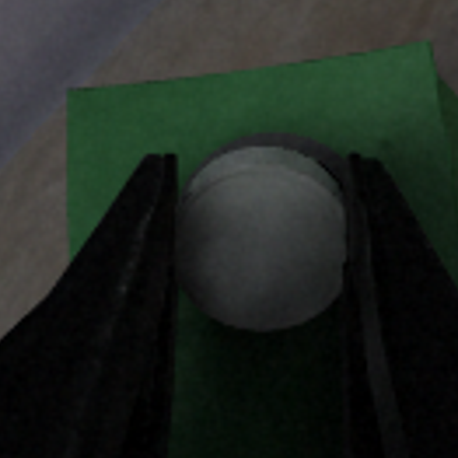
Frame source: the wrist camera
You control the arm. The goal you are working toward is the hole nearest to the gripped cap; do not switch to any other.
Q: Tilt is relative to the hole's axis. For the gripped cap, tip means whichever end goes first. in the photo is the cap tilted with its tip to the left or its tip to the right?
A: left
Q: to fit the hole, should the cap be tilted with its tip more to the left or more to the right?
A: right
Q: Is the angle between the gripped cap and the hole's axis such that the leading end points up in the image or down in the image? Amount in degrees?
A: 20 deg up
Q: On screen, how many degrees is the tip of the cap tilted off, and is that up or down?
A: 20°, up
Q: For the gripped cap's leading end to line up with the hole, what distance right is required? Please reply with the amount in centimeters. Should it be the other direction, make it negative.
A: 0.0
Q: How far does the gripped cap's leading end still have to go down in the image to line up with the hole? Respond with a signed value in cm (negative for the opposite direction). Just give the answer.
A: 0.0
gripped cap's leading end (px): (263, 226)
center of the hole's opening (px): (270, 229)
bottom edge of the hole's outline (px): (271, 311)
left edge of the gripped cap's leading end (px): (178, 230)
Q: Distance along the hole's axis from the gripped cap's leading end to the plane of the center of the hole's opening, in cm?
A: Can't tell exactly from nearly end-on: roughly 0.5 to 1.8 cm. A side view would settle it.
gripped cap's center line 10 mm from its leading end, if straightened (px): (250, 225)
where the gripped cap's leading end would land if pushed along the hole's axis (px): (271, 227)
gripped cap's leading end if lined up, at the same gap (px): (262, 228)
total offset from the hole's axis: 0.0 cm
